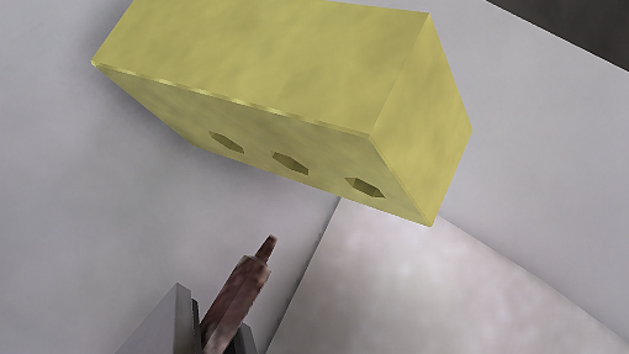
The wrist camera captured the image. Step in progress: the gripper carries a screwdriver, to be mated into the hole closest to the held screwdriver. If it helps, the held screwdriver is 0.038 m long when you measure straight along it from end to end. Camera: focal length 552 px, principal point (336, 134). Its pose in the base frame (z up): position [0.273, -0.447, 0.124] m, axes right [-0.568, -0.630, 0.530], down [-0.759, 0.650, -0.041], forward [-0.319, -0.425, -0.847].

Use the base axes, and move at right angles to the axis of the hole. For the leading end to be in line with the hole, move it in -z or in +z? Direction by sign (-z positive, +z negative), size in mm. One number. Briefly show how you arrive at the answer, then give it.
Move right ≈ -4.7 mm, along [-0.87, -0.27, 0.42]
Move away from the camera ≈ 0.0 mm, along [-0.40, -0.12, -0.91]
z: -4.7 × 0.42 + 0.0 × -0.91 = -2.0 mm
=> 2.0
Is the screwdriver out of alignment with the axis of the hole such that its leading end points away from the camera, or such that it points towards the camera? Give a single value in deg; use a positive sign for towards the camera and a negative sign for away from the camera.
-2
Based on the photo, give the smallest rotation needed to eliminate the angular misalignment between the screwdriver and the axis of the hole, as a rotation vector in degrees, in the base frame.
[0, 0, 4]
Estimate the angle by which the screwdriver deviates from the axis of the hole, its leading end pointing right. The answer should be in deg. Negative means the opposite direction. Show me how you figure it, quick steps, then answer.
Leading end at (274, 236)
20 mm back along its center line: (225, 316)
If it were straight, that would be at (230, 320)
The difference has a component of 6.6 px left
At about 4.63 px/mm, that's 6.6 / 4.63 = 1.4 mm
Its tail end leans asin(1.4 / 20) = 4° that way, so its leading end points right
=> 4
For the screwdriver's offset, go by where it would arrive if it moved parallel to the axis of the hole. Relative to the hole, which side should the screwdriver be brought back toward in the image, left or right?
Left
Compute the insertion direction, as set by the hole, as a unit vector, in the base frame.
[0.29, -0.96, 0.00]
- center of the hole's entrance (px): (289, 163)
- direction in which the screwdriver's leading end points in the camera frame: [0.49, -0.80, 0.35]
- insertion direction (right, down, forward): [0.43, -0.84, 0.31]
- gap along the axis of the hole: 16.8 mm
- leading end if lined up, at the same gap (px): (255, 227)
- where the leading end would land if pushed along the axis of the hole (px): (307, 172)
